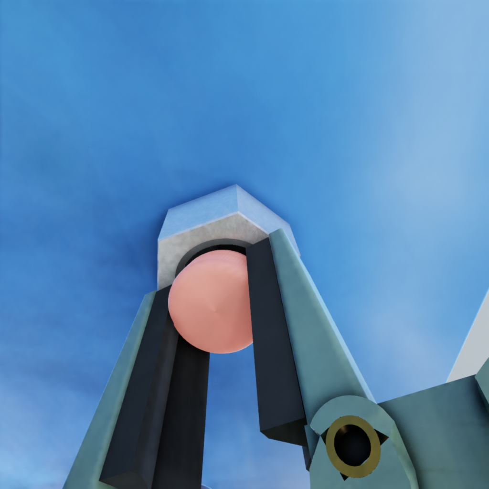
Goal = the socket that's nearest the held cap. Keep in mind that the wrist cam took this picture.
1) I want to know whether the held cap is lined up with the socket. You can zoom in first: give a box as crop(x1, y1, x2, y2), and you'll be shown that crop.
crop(120, 200, 320, 400)
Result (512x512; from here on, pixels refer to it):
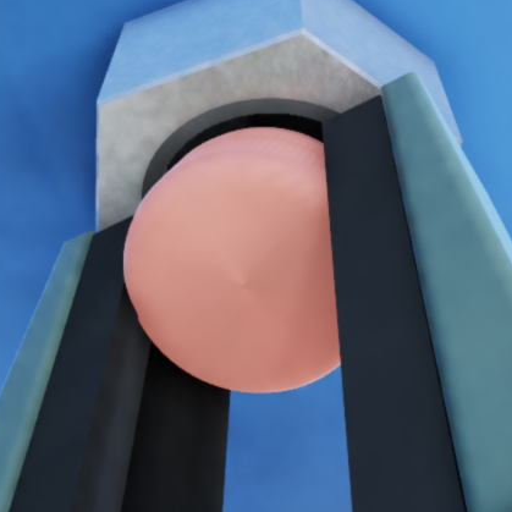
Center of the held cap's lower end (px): (271, 231)
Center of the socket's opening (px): (271, 205)
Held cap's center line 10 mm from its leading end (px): (253, 265)
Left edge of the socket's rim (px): (158, 206)
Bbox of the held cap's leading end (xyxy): [165, 124, 382, 330]
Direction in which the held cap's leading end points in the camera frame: [0.13, -0.24, 0.96]
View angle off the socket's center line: 41°
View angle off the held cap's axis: 25°
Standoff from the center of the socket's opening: 7.2 mm
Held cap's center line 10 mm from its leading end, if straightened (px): (271, 291)
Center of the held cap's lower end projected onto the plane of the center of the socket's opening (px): (271, 193)
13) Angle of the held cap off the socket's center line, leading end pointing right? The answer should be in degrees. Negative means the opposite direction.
11
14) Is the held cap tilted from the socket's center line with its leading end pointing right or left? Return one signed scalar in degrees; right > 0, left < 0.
11
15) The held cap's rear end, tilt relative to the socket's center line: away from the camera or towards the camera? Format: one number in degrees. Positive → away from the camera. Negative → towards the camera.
-20
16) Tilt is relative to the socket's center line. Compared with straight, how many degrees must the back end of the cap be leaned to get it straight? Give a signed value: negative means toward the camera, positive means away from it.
+20°
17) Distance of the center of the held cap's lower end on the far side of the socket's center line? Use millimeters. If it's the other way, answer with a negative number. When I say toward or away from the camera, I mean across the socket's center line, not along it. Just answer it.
-2.1
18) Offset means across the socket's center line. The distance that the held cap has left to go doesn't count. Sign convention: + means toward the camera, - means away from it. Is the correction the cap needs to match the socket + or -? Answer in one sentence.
The correction is -.
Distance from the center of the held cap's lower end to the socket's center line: 2.1 mm
